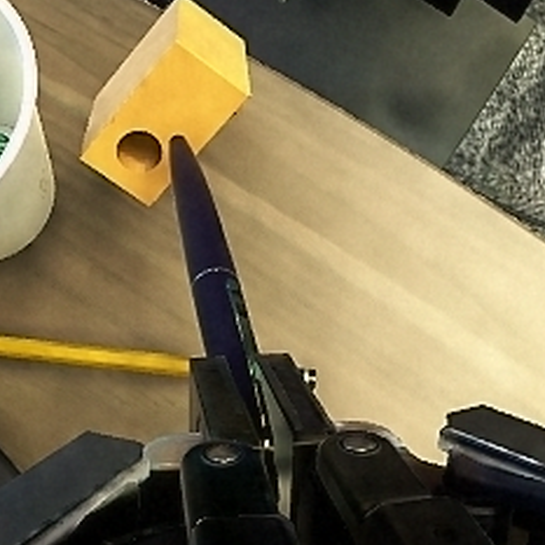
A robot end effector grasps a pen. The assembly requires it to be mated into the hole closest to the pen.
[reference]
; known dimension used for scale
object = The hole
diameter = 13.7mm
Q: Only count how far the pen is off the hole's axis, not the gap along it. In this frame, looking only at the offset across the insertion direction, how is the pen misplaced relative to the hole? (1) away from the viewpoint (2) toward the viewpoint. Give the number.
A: 2
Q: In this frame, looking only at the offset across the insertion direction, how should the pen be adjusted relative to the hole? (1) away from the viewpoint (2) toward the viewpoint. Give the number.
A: 1
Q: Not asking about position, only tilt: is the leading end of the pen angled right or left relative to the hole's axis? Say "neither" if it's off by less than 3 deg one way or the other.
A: left
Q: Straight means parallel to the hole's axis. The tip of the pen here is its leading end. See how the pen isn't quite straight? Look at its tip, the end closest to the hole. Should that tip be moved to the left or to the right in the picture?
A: Right
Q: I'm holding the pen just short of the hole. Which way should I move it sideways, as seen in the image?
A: Left.
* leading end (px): [178, 142]
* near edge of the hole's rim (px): [141, 130]
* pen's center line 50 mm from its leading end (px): [202, 237]
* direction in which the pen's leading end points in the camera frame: [-0.02, -0.61, 0.80]
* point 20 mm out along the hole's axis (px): [134, 183]
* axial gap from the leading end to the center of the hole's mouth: 8.1 mm
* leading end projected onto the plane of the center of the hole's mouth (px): [178, 130]
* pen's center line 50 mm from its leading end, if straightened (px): [171, 233]
